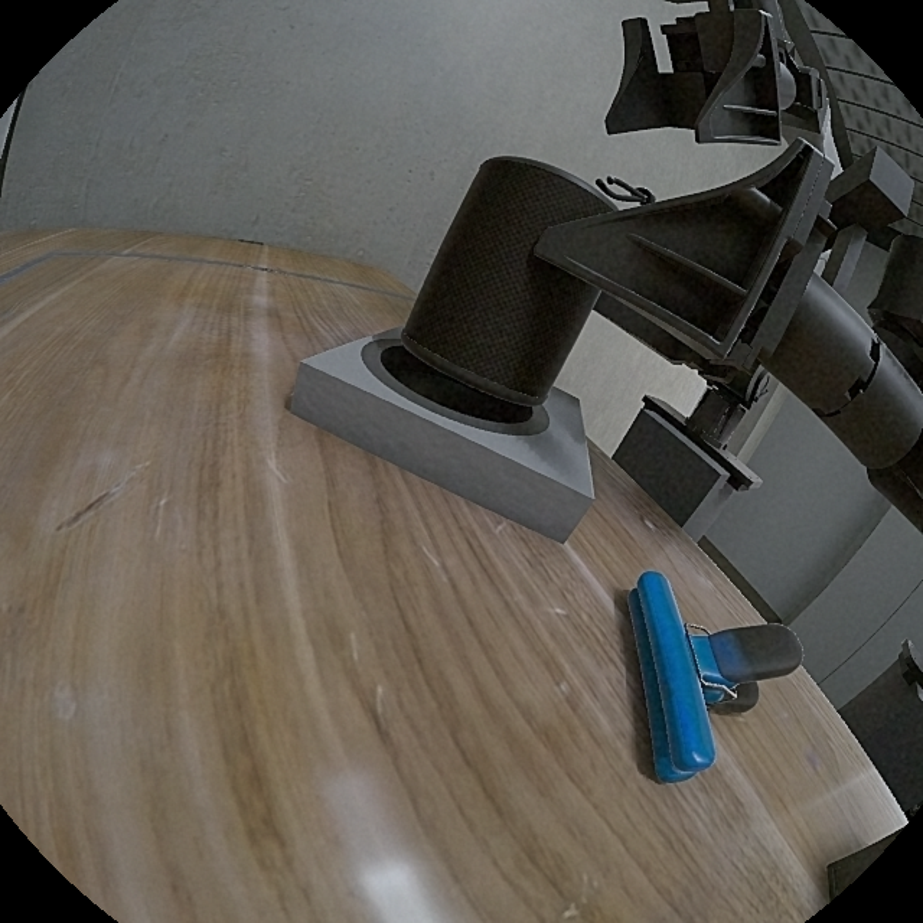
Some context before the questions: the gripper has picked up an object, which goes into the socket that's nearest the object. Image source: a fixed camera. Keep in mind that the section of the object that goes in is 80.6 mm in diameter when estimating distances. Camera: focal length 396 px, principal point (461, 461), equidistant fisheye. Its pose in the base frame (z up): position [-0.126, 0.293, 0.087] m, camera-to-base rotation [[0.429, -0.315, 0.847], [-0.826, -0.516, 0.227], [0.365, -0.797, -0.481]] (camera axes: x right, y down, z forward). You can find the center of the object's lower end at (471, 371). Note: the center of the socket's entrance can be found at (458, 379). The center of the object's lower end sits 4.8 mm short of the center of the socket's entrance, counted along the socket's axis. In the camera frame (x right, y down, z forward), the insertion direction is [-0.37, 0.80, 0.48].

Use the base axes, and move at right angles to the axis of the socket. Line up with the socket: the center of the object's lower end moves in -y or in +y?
+y

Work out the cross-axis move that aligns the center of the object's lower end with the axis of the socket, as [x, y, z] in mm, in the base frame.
[-7.2, 1.8, 0.0]

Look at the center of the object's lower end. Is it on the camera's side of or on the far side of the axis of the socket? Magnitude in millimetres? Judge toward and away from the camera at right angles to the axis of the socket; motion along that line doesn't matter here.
Hard to tell from this view: probably between 1.0 mm to the camera's side and 9.0 mm to the far side. I'd look again from closer, or from another side.

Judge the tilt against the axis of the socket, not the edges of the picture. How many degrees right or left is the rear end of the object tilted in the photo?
2° right.

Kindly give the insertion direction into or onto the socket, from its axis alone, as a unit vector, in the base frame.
[0.00, 0.00, -1.00]

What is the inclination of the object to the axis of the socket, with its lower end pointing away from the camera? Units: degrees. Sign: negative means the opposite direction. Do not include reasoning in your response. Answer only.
-6

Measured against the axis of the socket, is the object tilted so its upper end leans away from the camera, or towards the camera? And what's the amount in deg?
6 degrees away

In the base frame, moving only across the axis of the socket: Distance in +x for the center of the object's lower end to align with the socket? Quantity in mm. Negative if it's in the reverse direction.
-7.2

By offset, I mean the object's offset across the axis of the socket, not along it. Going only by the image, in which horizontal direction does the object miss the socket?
Rightward

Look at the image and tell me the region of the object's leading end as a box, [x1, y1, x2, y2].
[400, 339, 539, 408]

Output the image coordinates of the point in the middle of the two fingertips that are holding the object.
(551, 261)

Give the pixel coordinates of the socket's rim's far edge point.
(467, 360)

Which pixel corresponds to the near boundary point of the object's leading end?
(466, 386)

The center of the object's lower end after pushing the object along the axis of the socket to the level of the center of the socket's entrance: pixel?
(467, 379)

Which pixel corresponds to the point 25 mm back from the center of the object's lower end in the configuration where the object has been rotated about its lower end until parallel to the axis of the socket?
(490, 326)

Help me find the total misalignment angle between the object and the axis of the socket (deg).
7
